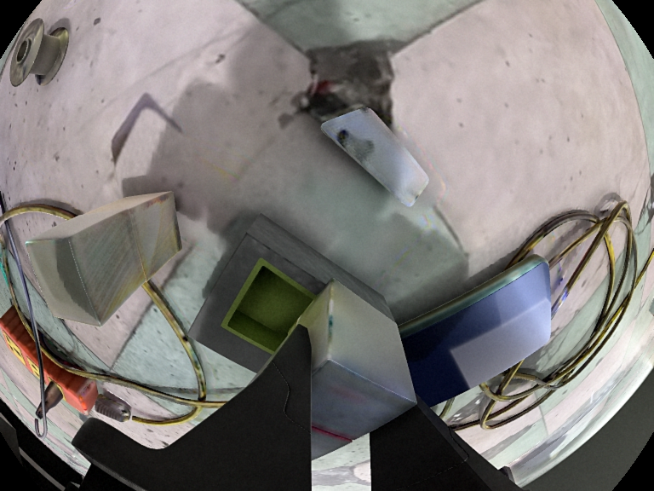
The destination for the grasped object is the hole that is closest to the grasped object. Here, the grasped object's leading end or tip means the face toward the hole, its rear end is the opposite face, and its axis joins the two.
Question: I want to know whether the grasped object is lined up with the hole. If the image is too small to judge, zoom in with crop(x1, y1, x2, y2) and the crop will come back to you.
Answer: crop(160, 141, 510, 491)
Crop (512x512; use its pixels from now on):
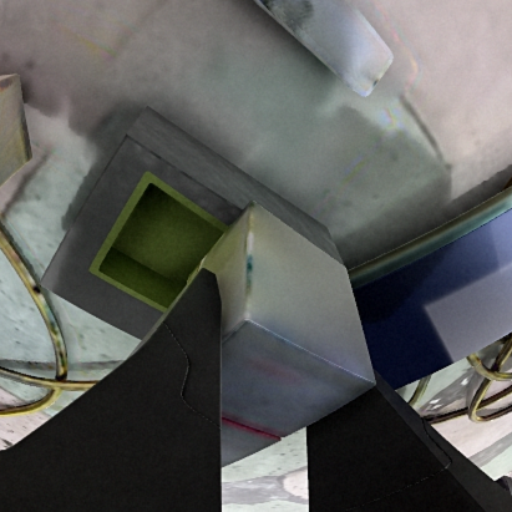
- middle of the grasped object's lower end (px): (267,271)
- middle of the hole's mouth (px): (177,263)
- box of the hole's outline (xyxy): [92, 182, 269, 324]
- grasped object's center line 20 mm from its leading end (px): (268,321)
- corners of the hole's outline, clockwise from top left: (150,182), (269,255), (199,324), (92,267)
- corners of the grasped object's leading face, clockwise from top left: (252,198), (353,265), (279,327), (183,274)
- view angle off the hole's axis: 39°
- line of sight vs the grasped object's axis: 41°
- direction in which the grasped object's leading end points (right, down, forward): [0.04, -0.38, 0.92]

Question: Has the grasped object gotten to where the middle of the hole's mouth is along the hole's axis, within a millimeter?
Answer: no
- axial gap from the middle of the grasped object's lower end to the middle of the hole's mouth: 7.4 mm
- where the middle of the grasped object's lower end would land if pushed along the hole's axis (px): (265,257)
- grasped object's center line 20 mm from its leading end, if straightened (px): (276,319)
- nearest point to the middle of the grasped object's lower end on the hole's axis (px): (175,278)

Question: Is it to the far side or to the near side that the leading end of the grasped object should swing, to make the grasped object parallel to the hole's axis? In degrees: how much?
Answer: 1° to the far side

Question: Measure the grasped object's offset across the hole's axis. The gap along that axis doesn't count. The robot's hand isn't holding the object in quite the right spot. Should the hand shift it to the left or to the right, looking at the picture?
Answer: It should shift it to the left.

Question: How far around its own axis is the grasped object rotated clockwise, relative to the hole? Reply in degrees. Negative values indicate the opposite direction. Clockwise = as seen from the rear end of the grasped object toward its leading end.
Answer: 0

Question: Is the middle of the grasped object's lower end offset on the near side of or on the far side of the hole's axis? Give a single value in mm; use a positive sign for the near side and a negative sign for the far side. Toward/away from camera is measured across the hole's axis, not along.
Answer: 2.3

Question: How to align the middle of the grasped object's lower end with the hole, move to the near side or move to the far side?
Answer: far side

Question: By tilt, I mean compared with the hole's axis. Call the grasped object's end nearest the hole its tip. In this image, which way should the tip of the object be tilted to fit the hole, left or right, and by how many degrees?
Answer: Left, 6 degrees
